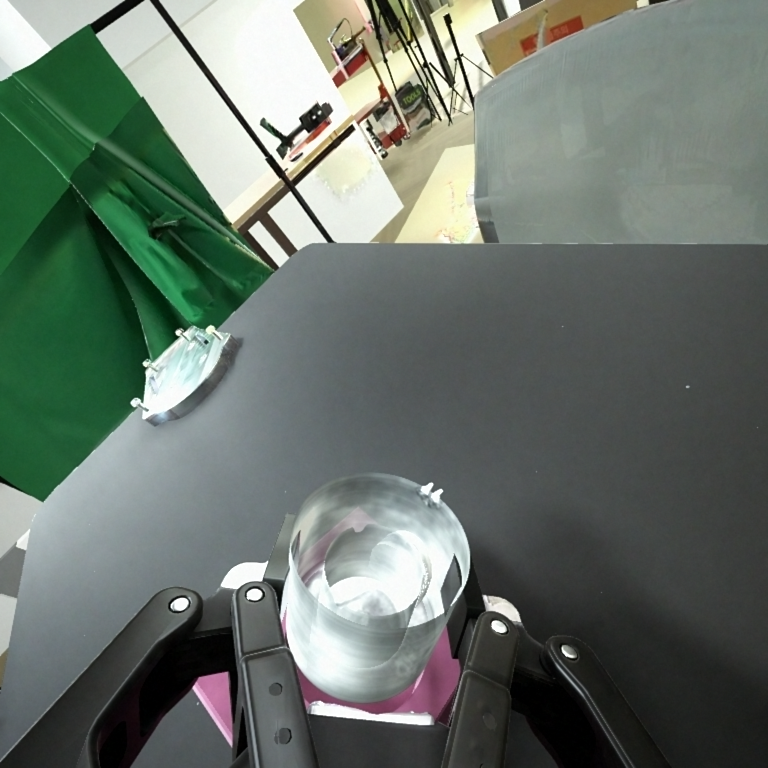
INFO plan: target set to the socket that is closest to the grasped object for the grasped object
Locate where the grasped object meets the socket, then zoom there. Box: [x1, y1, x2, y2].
[240, 478, 530, 768]
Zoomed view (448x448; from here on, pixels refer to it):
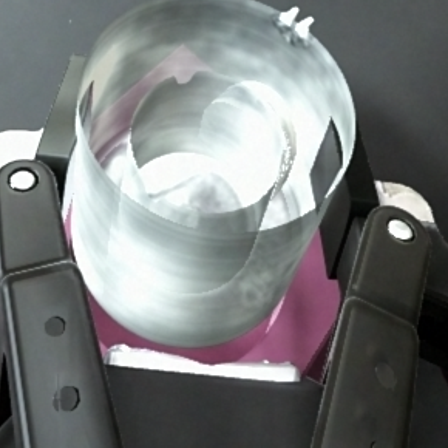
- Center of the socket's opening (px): (182, 239)
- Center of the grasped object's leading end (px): (187, 217)
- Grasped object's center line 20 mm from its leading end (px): (199, 170)
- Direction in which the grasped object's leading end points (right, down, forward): [-0.16, 0.84, 0.52]
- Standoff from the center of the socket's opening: 13.7 mm
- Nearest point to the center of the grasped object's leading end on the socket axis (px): (188, 217)
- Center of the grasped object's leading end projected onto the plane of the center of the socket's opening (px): (182, 238)

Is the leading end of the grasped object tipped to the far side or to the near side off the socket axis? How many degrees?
8° to the near side

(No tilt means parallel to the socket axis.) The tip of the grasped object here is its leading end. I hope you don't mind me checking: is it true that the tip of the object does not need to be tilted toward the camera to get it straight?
Yes

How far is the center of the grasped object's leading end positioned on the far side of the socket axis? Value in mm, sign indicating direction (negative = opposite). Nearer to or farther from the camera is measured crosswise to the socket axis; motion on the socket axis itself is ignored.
0.1
